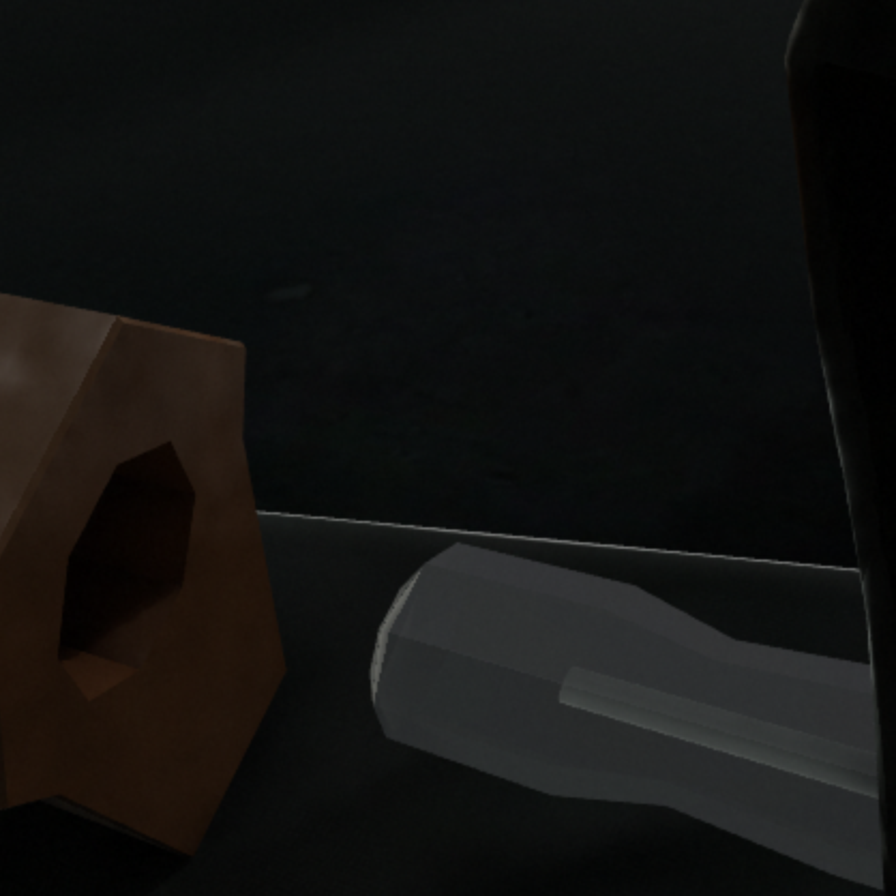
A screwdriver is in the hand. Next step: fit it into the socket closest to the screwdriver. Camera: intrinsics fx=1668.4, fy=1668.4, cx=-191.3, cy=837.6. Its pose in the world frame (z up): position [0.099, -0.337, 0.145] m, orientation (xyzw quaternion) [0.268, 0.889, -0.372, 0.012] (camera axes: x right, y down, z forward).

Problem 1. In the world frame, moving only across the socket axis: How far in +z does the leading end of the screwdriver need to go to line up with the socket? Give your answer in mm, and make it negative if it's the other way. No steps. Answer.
3.0
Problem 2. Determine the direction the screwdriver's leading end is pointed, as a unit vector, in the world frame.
[0.38, -0.93, -0.01]
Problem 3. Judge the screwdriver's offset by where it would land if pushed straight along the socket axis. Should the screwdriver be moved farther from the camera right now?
No
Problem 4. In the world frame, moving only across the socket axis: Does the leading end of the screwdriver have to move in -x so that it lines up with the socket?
no
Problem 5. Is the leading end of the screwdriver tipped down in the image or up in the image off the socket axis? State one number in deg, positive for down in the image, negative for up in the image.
-1
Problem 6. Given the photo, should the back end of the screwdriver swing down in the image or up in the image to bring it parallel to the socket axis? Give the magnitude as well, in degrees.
up, 1°
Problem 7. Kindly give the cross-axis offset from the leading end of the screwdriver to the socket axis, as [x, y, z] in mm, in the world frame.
[4.4, 1.9, 3.0]
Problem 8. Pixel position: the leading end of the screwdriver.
(398, 634)
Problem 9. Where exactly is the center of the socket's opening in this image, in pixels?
(129, 573)
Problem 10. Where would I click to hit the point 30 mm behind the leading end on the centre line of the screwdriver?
(785, 749)
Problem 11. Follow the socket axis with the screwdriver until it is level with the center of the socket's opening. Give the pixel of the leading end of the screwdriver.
(159, 566)
